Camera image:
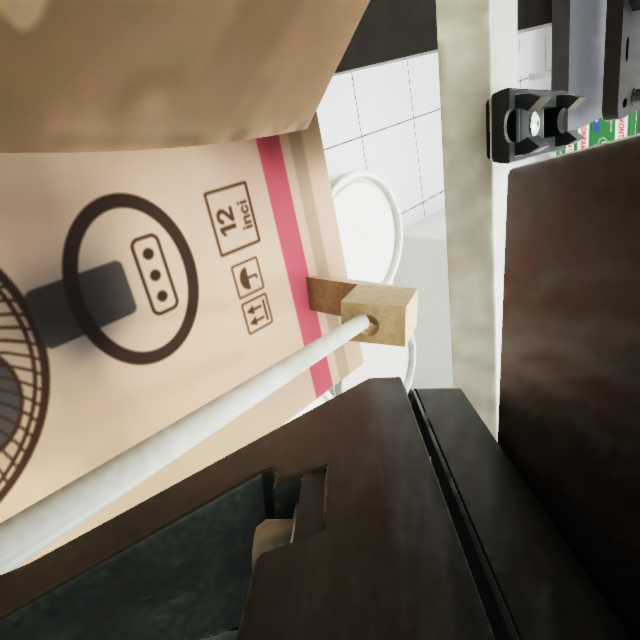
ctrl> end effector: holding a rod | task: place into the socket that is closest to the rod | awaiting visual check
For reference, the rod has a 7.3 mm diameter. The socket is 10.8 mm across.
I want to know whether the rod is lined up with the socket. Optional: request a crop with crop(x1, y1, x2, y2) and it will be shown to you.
crop(320, 250, 420, 350)
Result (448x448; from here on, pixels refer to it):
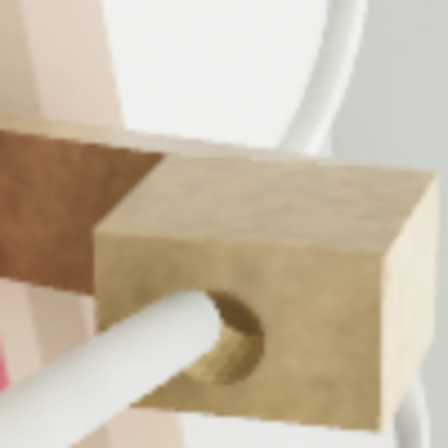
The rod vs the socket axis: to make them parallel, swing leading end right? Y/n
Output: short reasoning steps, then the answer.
Leading end at [187, 323]
30 mm back along its center line: [87, 386]
If it were straight, that would be at [99, 434]
The difference has a component of 13.8 px left
At about 10.21 px/mm, that's 13.8 / 10.21 = 1.4 mm
Its tail end leans asin(1.4 / 30) = 3° that way, so its leading end points right
Answer: No
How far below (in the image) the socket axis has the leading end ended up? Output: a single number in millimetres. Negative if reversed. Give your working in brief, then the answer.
Leading end at [187, 323], socket at [215, 338]
Gap along the axis ≈ 2.5 mm
Pushed straight in, it lands at [194, 314]
Its miss has a component of 20.4 px up in the image
Scale that way ≈ 8.67 px/mm
Offset = 20.4 / 8.67 = 2.4 mm
Answer: -2.4
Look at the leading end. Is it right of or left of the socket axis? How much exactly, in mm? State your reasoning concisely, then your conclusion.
Leading end at [187, 323], socket at [215, 338]
Gap along the axis ≈ 2.5 mm
Pushed straight in, it lands at [194, 314]
Its miss has a component of 22.1 px left
Scale that way ≈ 9.11 px/mm
Offset = 22.1 / 9.11 = 2.4 mm
Answer: Left, 2.4 mm
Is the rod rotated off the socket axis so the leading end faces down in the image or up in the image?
Down
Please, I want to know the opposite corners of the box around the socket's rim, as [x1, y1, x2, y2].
[167, 290, 264, 385]
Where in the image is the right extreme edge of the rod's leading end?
[220, 328]
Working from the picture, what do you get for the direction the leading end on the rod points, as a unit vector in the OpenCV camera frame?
[0.39, -0.19, 0.90]
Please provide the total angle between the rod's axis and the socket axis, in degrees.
9°
